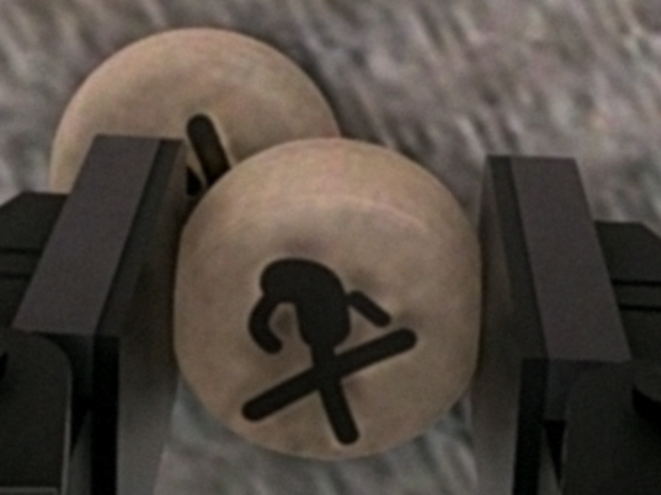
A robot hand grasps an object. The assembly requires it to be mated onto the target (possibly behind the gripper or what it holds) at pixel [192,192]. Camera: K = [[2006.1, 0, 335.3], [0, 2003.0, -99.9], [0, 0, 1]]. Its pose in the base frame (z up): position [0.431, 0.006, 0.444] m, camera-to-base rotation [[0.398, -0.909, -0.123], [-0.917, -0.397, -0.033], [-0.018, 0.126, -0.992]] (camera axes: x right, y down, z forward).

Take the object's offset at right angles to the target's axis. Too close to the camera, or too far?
Too far.
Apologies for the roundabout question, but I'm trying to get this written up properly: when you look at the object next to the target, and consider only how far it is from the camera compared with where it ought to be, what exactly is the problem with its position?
It's too far from the camera
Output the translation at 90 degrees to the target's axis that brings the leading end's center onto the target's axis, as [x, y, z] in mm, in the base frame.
[-0.7, 12.3, 0.0]
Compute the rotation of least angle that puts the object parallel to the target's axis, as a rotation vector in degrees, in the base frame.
[-5, 14, 0]
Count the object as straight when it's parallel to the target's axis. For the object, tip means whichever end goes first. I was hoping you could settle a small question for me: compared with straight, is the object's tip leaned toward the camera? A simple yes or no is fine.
Yes
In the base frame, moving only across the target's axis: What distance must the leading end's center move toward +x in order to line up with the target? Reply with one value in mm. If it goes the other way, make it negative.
-0.7
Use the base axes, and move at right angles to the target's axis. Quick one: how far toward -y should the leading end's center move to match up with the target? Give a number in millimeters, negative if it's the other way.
-12.3
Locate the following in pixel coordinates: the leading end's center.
x=330, y=261
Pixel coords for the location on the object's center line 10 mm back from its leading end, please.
x=326, y=332
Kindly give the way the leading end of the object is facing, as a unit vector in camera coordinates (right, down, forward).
[0.03, -0.37, 0.93]
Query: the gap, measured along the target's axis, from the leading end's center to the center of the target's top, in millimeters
5.1 mm
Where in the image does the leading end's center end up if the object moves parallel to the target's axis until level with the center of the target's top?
x=331, y=242
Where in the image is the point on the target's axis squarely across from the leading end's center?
x=187, y=209
